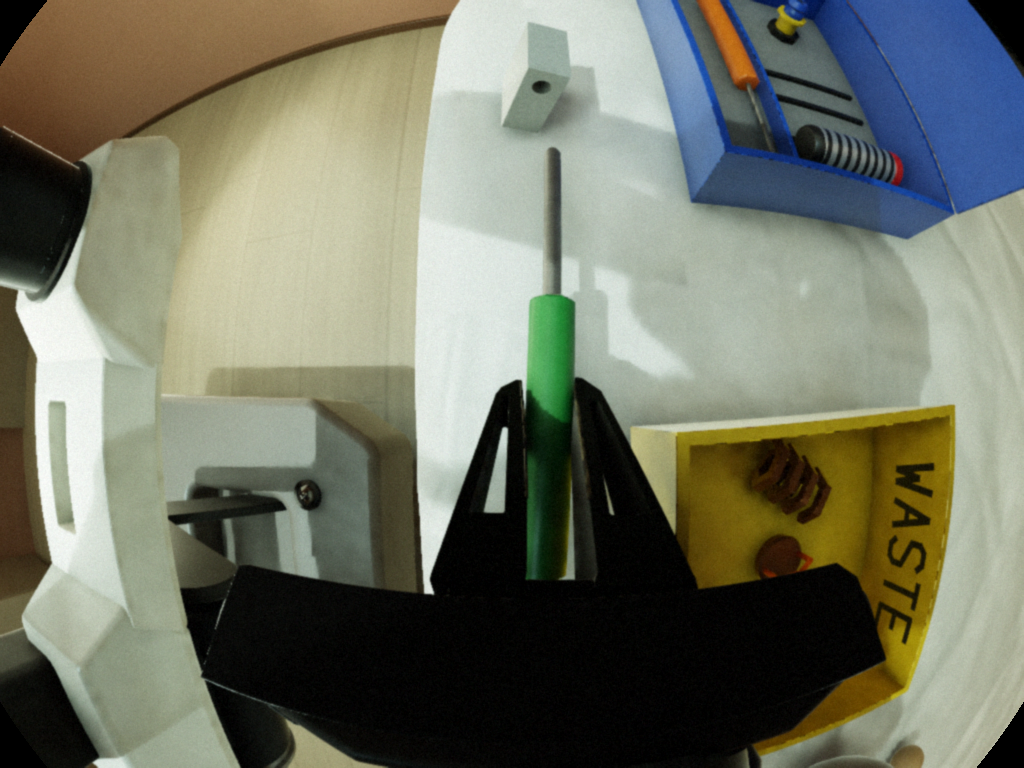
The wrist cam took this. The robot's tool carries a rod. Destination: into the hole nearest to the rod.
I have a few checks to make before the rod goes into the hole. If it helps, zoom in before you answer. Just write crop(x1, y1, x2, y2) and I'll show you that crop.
crop(430, 30, 630, 230)
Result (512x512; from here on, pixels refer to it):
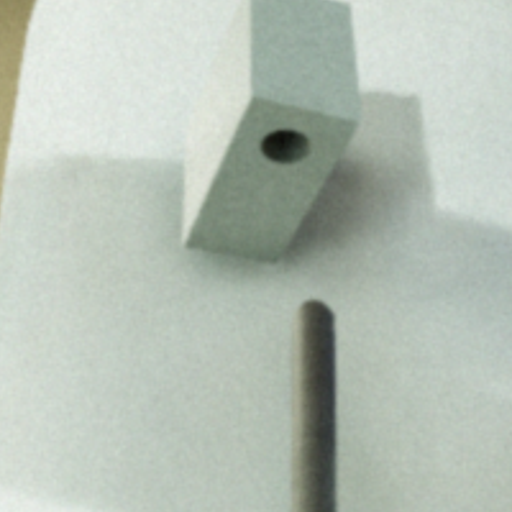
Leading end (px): (313,307)
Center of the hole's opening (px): (286,146)
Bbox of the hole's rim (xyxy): [260, 130, 311, 163]
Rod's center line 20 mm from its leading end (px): (314,417)
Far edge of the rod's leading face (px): (313,318)
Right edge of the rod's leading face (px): (332,307)
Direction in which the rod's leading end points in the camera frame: [0.04, -0.99, 0.13]
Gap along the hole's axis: 34 mm
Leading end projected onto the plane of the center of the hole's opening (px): (306,146)
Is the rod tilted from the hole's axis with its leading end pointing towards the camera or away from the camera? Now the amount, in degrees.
3° away
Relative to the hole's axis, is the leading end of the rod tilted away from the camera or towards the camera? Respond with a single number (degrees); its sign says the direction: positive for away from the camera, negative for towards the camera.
3
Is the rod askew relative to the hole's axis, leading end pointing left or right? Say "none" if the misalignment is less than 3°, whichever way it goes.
none
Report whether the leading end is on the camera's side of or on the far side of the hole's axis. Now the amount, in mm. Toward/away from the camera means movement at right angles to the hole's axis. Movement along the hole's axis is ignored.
0 mm
